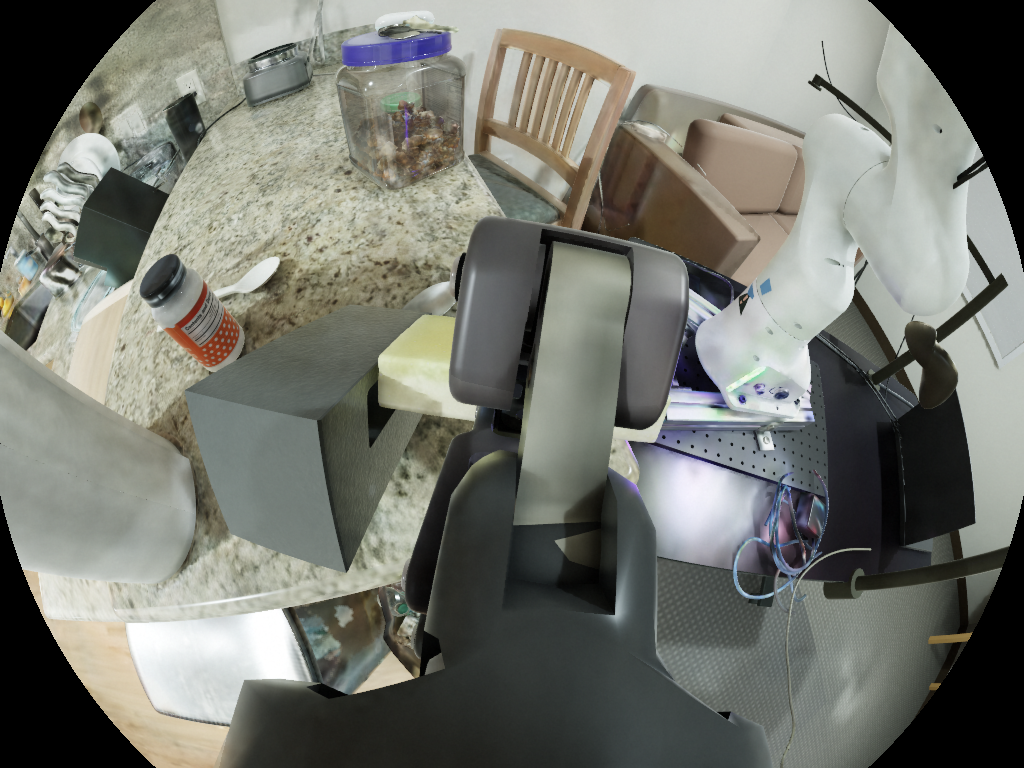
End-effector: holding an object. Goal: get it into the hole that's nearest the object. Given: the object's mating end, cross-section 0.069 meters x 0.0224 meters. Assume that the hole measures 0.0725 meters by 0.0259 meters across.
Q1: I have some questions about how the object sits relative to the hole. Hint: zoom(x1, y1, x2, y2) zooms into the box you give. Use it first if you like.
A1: zoom(270, 250, 560, 540)
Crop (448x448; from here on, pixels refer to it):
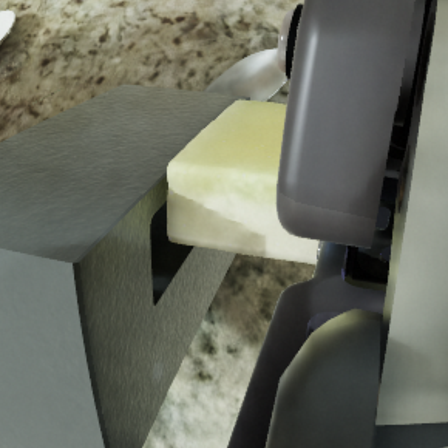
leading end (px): (202, 158)
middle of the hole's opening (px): (194, 209)
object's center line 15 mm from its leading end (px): (250, 165)
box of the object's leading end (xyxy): [162, 98, 233, 242]
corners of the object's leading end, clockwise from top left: (162, 162), (233, 98), (229, 156), (163, 242)
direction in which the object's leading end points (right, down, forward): [-0.99, -0.14, -0.04]
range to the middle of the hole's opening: 17.3 cm
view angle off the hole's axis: 74°
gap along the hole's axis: 1.1 mm
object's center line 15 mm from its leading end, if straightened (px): (250, 165)
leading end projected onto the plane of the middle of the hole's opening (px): (199, 158)
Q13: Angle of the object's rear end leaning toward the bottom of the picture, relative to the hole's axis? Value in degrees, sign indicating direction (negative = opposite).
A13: 0
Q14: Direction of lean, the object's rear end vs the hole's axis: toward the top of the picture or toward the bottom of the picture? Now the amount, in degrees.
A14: 0°
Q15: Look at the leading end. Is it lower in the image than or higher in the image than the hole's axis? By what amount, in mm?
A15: higher, 15.6 mm
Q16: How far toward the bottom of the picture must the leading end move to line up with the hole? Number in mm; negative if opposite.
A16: +15.6
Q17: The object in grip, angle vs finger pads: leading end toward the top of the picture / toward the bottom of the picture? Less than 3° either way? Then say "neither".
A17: neither
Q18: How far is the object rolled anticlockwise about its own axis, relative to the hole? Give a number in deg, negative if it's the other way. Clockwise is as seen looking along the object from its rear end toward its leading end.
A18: +2
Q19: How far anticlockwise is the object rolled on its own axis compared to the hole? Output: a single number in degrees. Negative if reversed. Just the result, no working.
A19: +2
